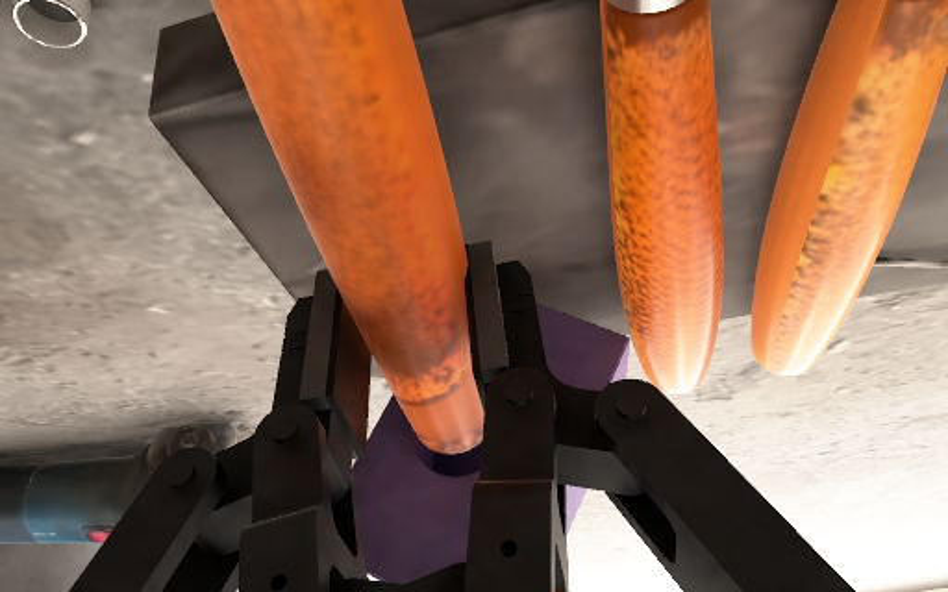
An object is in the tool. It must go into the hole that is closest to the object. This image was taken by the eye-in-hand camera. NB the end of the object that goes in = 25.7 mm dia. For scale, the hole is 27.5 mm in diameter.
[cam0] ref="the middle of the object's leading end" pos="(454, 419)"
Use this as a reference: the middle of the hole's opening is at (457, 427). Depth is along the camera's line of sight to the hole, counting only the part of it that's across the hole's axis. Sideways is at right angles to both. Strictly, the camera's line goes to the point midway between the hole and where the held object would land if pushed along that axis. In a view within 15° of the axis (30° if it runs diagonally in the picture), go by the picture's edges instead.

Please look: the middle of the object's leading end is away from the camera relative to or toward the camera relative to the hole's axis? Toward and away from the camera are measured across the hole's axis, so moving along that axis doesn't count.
Away

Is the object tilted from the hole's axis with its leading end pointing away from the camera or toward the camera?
Toward

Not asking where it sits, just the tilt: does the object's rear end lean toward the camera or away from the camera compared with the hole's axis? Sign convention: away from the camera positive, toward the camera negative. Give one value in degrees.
+9
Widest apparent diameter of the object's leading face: 81 px
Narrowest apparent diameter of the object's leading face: 70 px
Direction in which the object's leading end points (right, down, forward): [0.15, 0.60, 0.78]
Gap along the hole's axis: 1.7 mm
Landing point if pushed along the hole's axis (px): (455, 421)
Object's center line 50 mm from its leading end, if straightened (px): (418, 347)
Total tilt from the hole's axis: 10 deg
